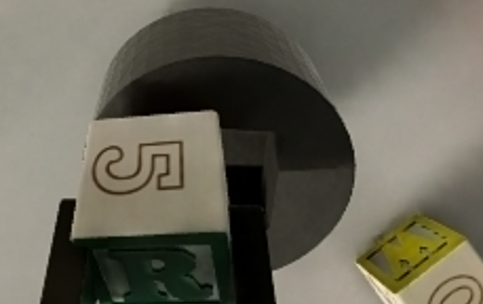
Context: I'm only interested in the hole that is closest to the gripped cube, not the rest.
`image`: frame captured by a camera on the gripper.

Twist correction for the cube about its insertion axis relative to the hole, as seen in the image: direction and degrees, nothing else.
clockwise 11°
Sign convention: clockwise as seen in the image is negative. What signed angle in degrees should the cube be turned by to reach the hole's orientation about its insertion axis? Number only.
-11
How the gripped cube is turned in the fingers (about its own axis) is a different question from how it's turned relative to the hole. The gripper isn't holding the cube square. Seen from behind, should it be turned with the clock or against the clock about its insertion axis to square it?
It should be turned with the clock.
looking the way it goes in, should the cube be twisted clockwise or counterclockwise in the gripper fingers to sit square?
clockwise
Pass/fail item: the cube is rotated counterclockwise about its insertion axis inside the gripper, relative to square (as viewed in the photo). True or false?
True
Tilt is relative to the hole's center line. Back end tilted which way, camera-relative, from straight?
Away from the camera.
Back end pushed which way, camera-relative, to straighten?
Toward the camera.
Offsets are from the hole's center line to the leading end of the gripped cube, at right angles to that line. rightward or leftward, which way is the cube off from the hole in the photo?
leftward
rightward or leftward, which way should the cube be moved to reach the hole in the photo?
rightward
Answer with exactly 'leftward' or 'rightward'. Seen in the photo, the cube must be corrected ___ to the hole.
rightward
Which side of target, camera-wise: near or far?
Near.
